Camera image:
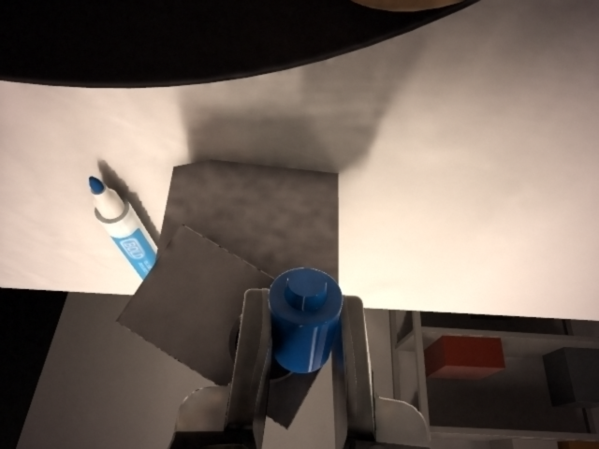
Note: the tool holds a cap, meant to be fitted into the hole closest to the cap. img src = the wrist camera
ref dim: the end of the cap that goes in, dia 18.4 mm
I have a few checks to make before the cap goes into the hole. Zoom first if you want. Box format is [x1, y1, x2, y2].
[210, 190, 450, 430]
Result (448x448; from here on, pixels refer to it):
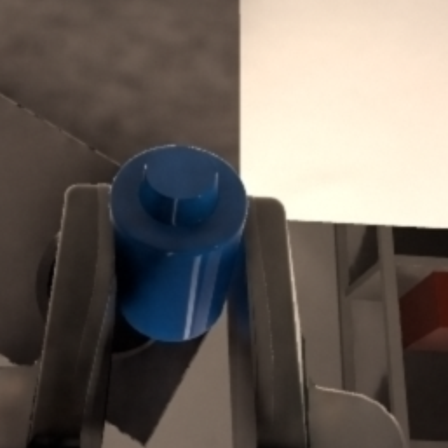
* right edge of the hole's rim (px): (179, 284)
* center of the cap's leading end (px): (171, 294)
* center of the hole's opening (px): (107, 284)
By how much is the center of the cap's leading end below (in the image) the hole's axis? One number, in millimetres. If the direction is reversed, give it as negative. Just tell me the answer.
+2
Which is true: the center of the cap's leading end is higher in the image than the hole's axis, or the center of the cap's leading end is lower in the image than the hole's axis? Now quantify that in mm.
lower, 2 mm
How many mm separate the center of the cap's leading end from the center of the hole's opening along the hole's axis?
Unclear when looking along the axis: about 3 to 19 mm. A look from the side would settle it.
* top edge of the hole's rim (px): (109, 211)
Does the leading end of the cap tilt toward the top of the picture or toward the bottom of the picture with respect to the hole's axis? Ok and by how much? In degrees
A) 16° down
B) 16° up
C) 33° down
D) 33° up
C
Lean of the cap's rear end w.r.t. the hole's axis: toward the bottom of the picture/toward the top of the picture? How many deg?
up, 33°
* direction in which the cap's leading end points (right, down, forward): [-0.04, 0.75, 0.66]
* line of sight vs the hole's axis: 3°
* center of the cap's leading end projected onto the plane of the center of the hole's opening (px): (170, 294)
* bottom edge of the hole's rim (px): (106, 360)
